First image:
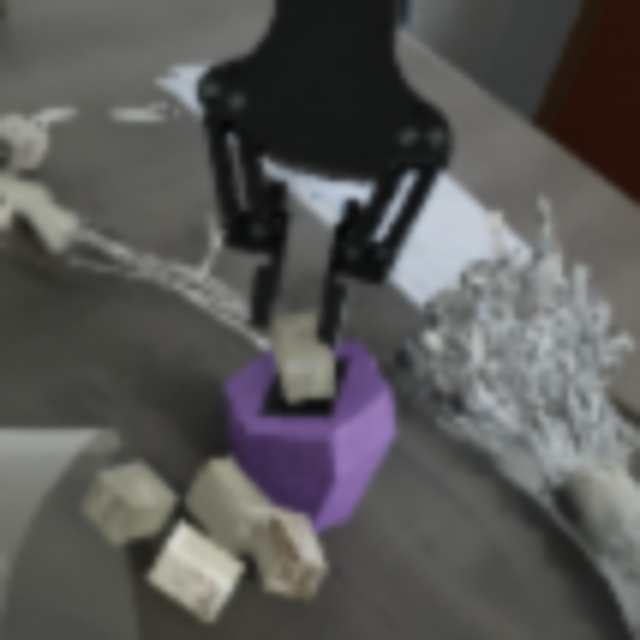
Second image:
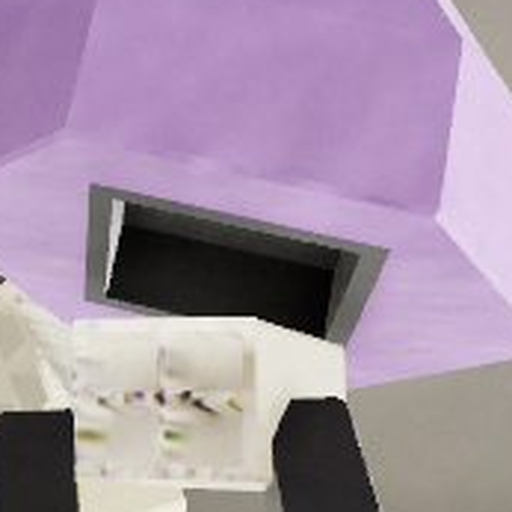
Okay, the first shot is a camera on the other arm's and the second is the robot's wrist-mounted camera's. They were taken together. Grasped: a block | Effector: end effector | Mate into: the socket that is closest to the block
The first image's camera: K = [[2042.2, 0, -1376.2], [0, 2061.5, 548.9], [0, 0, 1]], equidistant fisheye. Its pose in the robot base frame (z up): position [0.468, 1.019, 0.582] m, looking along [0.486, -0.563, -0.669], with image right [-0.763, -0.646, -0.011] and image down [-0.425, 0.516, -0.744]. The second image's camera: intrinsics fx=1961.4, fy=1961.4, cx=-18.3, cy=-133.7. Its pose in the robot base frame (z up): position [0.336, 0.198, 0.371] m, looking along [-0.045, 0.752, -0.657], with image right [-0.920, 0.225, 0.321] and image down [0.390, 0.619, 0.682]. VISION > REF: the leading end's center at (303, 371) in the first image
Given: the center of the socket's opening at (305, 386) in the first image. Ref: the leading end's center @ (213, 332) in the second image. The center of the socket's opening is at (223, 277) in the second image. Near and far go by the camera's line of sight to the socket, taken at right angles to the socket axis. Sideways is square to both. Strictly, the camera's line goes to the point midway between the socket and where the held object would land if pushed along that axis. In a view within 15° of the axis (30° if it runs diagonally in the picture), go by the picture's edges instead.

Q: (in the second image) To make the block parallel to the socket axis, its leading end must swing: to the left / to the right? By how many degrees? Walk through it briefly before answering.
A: Leading end at (213, 332)
10 mm back along its center line: (213, 444)
If it were straight, that would be at (193, 438)
The difference has a component of 20.7 px to the right
At about 11.11 px/mm, that's 20.7 / 11.11 = 1.9 mm
Its tail end leans asin(1.9 / 10) = 11° that way, so its leading end points to the left
Answer: right, 11°
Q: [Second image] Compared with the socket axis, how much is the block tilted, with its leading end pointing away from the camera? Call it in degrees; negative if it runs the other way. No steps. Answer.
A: -11
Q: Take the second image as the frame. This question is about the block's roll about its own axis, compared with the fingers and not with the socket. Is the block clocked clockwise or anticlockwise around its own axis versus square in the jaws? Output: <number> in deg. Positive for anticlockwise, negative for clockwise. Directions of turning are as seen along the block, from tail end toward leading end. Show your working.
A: Across its leading end, its midline runs from (128, 333) to (302, 331)
Square in the fingers, that would run from (120, 328) to (307, 336)
So it's rolled about 26° anticlockwise
Answer: 26
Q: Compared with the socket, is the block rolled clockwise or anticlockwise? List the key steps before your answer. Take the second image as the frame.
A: Across its leading end, its midline runs from (128, 333) to (302, 331)
Matched to the socket, that would run from (119, 329) to (307, 335)
So it's rolled about 25° anticlockwise
Answer: anticlockwise
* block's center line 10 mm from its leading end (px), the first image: (303, 348)
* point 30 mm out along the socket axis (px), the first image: (291, 306)
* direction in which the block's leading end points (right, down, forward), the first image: [0.55, 0.63, 0.55]
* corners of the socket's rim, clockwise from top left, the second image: (113, 199), (361, 254), (322, 347), (105, 297)
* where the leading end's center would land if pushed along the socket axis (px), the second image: (224, 275)
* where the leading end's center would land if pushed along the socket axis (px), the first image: (305, 385)
